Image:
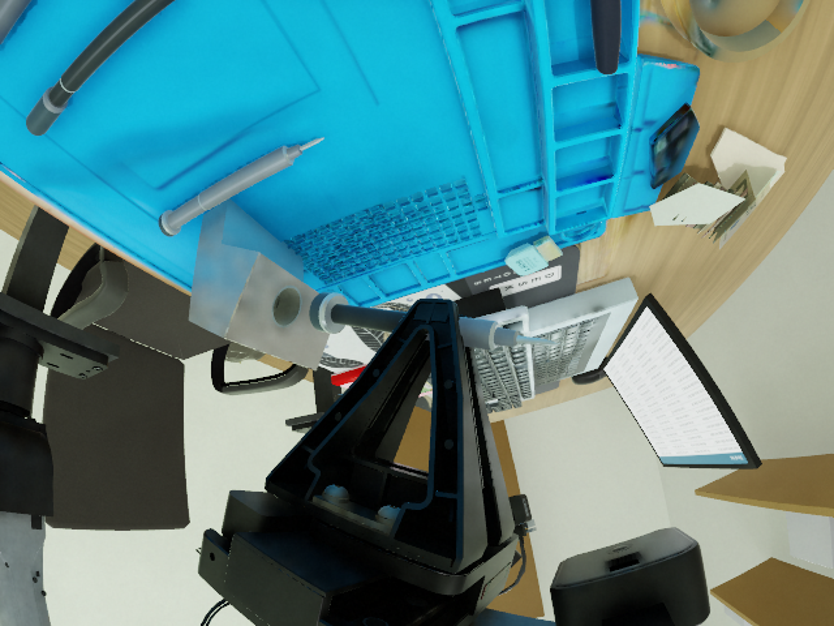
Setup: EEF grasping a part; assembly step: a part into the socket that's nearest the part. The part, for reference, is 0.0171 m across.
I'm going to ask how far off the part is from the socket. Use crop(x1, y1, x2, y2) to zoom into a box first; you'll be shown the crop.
crop(210, 240, 400, 430)
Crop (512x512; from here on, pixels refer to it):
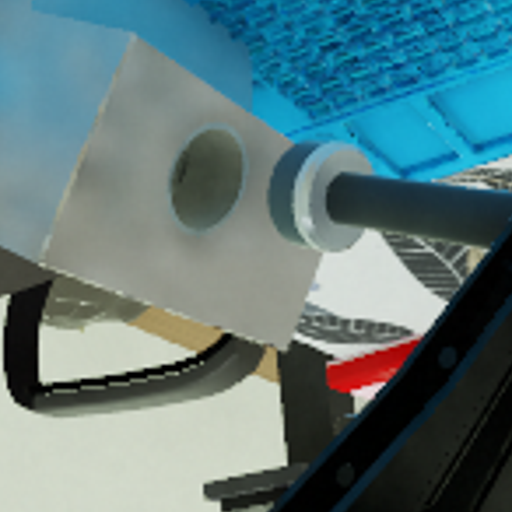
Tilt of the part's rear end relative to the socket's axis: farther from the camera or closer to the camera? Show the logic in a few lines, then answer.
If it were straight, the part would be seen about 54° from end-on
It's seen about 45° from end-on
Its rear end leans 54 - 45 = 9° closer to the camera, so its leading end points farther from the camera
Final answer: Closer
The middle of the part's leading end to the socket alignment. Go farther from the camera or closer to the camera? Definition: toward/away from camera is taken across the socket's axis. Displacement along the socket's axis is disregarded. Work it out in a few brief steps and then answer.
Leading end at (303, 192), socket at (208, 179)
Gap along the axis ≈ 24.2 mm
Pushed straight in, it lands at (198, 160)
Its miss has a component of 15.6 px closer to the camera
Scale that way ≈ 3.76 px/mm
Offset = 15.6 / 3.76 = 4.1 mm
Final answer: Farther
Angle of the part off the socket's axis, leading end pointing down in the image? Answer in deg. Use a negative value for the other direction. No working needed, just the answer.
6
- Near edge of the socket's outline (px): (174, 169)
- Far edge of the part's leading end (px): (338, 203)
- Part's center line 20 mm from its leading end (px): (397, 206)
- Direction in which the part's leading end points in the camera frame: [-0.85, -0.10, 0.51]
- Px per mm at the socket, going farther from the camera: 3.7
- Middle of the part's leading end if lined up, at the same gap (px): (312, 213)
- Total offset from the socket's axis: 5.0 mm
